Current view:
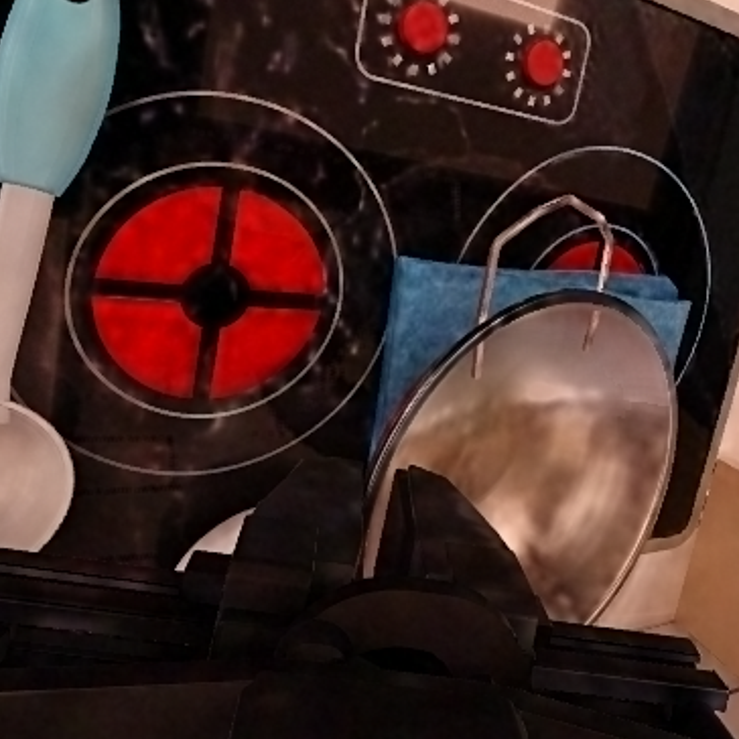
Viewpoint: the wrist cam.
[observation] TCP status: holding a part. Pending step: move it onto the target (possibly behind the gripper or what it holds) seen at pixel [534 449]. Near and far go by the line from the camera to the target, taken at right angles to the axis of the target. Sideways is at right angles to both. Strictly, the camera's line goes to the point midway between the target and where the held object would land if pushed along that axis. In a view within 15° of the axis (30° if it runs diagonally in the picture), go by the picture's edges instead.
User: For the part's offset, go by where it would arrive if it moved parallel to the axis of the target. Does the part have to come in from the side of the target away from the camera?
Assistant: No
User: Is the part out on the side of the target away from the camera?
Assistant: No
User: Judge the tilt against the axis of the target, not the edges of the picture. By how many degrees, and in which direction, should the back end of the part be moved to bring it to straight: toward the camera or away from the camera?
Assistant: 5°, toward the camera
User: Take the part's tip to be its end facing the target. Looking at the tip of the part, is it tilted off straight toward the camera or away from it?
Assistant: Toward
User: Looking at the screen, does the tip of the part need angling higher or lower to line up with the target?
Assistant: Higher
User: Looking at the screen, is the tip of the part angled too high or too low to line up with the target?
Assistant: Too low
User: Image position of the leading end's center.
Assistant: [468, 447]
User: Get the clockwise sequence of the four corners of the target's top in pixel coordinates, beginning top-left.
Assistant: [403, 260], [697, 285], [626, 583], [339, 646]
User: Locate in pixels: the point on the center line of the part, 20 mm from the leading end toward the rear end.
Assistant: [519, 482]
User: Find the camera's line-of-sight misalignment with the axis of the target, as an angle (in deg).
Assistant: 46°
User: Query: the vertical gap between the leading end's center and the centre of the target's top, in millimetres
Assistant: 12.3 mm
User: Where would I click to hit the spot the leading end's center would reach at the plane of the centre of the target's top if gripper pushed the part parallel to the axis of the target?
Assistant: [446, 427]
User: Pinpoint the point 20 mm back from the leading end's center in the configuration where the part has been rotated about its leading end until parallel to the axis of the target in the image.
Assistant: [509, 486]
